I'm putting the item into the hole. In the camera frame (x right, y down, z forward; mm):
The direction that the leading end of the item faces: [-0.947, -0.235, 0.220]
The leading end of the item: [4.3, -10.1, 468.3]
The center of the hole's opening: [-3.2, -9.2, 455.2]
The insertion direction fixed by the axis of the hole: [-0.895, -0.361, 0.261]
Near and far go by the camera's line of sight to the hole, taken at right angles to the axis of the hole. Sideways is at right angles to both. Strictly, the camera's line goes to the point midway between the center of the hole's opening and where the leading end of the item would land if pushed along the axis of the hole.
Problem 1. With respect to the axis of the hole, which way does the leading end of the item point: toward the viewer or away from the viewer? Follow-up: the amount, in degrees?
2° toward
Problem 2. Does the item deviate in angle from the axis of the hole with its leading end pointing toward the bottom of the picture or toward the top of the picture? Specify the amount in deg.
8° down
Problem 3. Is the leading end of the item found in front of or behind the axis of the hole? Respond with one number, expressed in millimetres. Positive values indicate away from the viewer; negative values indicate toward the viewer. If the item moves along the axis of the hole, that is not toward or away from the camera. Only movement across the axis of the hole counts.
+14.5
